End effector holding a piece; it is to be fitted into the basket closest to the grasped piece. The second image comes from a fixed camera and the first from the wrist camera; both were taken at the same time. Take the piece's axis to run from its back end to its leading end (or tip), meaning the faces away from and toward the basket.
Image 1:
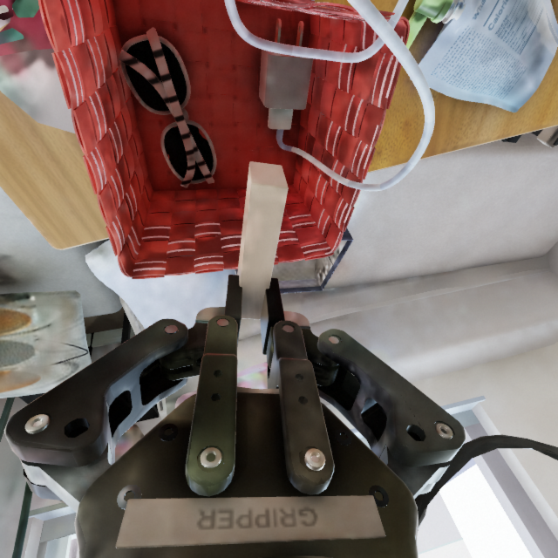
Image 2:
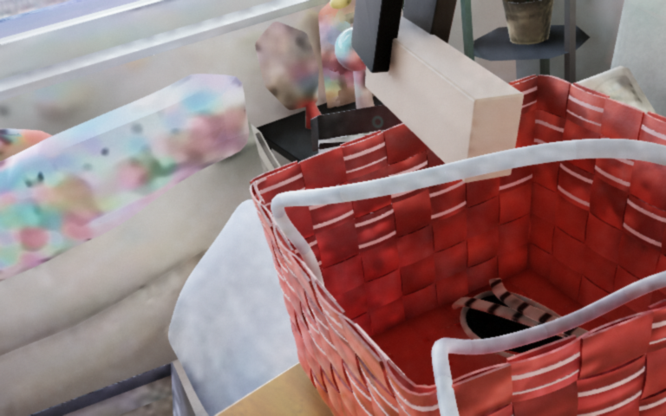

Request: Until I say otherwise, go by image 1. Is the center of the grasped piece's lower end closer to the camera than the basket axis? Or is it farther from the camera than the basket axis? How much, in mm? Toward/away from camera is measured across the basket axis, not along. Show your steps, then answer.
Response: Image 1: leading end at (255, 234), basket at (240, 164)
Image 2: leading end at (429, 125), basket at (500, 205)
Let g be the gap along the axis, d the offset away from image 1's camera, and s the offset to the right in image 1
s ≈ -3.8 mm
In image 1 it looks 34.8 mm out along the axis: 0.46 g + 0.89 d + 0.02 s = 34.8
In image 2 it looks 26.9 mm out along the axis: 0.86 g + 0.32 d - 0.4 s = 26.9
Solving: g = 18.5 mm, d = 29.6 mm
Answer: 29.6 mm farther
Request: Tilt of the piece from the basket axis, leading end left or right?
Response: Right
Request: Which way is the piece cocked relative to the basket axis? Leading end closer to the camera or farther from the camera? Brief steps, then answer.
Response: If it were straight, the piece would be seen about 39° from end-on
It's seen about 31° from end-on
Its back end leans 39 - 31 = 8° closer to the camera, so its leading end points farther from the camera
Answer: Farther
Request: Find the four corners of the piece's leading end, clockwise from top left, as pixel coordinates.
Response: (249, 160), (282, 164), (260, 290), (235, 288)
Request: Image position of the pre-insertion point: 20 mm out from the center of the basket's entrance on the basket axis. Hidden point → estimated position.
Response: (247, 184)
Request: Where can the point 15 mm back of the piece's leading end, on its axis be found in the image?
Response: (257, 250)
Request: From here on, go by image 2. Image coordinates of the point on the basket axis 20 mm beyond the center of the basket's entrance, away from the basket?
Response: (497, 146)
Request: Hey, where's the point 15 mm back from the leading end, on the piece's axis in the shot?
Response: (433, 81)
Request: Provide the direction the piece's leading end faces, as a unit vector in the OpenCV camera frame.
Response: [-0.01, 0.85, 0.52]
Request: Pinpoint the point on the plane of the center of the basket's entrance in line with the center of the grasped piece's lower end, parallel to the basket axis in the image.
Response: (434, 176)
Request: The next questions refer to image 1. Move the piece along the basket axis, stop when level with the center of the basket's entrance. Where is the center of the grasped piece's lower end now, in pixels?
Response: (249, 214)
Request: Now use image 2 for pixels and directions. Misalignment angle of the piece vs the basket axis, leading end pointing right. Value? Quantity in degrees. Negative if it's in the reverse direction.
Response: -10
